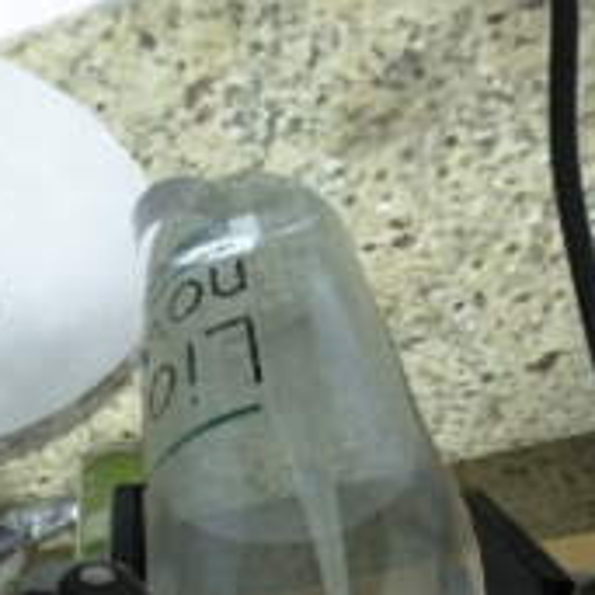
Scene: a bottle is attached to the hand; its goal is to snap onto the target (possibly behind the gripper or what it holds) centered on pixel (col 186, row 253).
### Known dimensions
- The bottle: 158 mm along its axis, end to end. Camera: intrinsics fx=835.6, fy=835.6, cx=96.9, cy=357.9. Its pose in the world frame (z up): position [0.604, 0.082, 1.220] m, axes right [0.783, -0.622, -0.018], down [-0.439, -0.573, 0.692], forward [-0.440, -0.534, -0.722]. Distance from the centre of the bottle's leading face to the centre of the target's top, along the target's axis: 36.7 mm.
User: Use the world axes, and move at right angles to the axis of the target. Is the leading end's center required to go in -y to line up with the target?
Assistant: yes

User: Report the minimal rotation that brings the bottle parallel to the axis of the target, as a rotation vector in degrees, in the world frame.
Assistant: [5, -2, 0]

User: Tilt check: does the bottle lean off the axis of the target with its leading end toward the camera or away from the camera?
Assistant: away

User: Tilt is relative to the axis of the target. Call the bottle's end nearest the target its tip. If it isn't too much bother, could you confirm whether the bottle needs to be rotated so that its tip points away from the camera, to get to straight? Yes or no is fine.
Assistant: No

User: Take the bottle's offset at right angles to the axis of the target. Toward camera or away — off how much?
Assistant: 23 mm toward the camera.

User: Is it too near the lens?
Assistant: Yes

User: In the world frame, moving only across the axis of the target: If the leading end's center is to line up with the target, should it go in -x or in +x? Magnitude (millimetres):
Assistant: -x, 26 mm

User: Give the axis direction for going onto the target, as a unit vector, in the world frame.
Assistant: [0.00, 0.00, -1.00]

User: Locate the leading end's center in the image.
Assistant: (245, 257)

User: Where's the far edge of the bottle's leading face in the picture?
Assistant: (254, 333)

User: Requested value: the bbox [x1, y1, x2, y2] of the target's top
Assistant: [137, 211, 236, 291]

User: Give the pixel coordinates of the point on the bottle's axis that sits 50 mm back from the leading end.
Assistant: (265, 368)

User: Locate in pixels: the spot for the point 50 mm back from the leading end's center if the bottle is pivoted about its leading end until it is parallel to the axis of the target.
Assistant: (268, 383)

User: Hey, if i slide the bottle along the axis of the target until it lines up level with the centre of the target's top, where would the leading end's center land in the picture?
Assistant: (232, 186)
